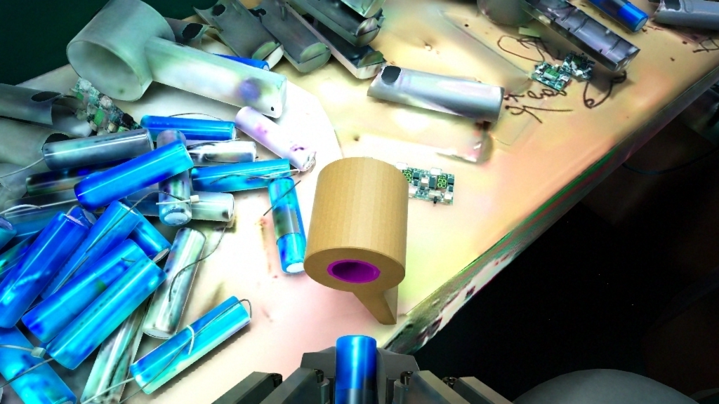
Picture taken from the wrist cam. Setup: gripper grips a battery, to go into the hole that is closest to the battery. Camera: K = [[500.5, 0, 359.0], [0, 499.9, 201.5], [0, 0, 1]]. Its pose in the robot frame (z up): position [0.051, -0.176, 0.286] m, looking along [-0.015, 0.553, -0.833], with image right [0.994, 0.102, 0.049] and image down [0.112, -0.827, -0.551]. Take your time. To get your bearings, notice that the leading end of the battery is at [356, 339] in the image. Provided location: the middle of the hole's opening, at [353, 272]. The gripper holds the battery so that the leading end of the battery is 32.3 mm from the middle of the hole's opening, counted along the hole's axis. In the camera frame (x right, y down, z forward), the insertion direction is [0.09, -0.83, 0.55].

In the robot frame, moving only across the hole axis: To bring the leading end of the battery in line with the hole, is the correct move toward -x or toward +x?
-x

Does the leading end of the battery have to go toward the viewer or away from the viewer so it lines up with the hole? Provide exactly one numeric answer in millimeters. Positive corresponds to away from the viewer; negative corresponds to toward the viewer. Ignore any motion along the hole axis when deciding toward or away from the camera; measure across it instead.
-0.2

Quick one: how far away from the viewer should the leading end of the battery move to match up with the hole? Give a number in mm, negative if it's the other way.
-0.2

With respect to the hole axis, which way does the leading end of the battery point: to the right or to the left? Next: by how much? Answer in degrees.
4.0° left

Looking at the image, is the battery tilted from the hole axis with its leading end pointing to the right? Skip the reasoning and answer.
no

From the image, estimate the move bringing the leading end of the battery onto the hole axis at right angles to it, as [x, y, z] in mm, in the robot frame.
[-4.2, -0.1, 0.2]

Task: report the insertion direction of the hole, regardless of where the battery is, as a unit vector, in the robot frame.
[-0.01, 1.00, 0.00]

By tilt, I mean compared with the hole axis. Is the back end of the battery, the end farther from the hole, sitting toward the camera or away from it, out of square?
Away from it
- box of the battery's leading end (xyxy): [336, 334, 376, 344]
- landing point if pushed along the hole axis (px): [362, 273]
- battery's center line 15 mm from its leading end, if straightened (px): [353, 374]
